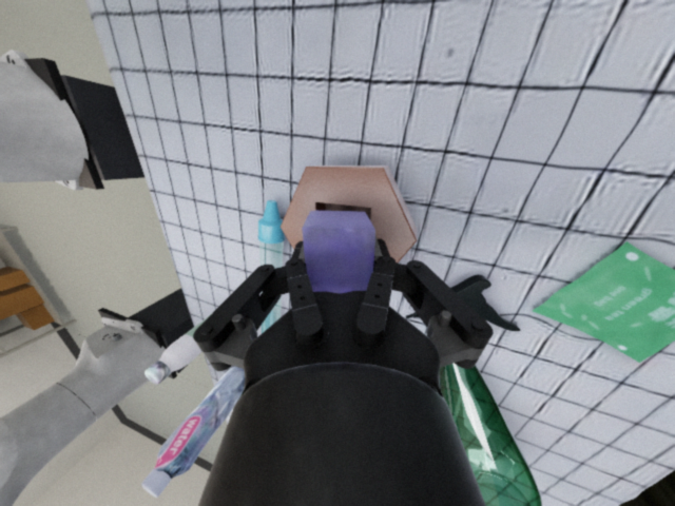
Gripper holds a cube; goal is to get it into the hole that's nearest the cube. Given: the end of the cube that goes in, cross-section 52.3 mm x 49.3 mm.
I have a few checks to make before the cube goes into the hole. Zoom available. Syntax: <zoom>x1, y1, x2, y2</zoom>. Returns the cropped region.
<zoom>280, 160, 400, 280</zoom>
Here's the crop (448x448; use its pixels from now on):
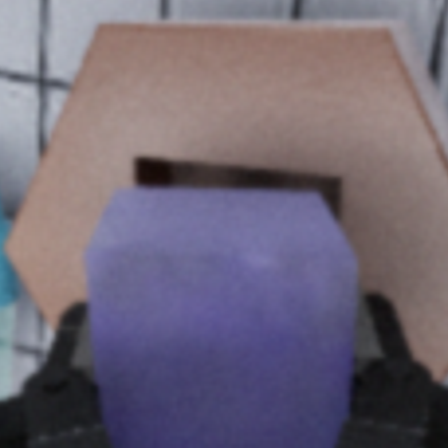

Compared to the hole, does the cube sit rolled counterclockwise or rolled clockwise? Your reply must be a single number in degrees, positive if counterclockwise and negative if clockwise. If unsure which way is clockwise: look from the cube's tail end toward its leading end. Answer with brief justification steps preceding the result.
Across its leading end, its midline runs from (121, 289) to (317, 288)
Matched to the hole, that would run from (121, 288) to (317, 289)
So it's rolled about 1° counterclockwise
Answer: 1

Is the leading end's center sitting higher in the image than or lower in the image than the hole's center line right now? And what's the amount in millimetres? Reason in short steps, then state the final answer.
Leading end at (218, 288), hole at (232, 272)
Gap along the axis ≈ 12.7 mm
Pushed straight in, it lands at (233, 272)
Its miss has a component of 0.1 px up in the image
Scale that way ≈ 3.61 px/mm
Offset = 0.1 / 3.61 = 0.0 mm
Answer: 0.0 mm

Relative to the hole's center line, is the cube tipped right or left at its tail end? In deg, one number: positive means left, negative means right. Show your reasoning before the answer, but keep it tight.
Leading end at (218, 288)
50 mm back along its center line: (214, 377)
If it were straight, that would be at (139, 372)
The difference has a component of 71.6 px right
At about 4.93 px/mm, that's 71.6 / 4.93 = 14.5 mm
Its tail end leans asin(14.5 / 50) = 17° that way, so its leading end points left
Answer: -17
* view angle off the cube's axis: 20°
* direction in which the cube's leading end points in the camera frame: [0.02, -0.41, 0.91]
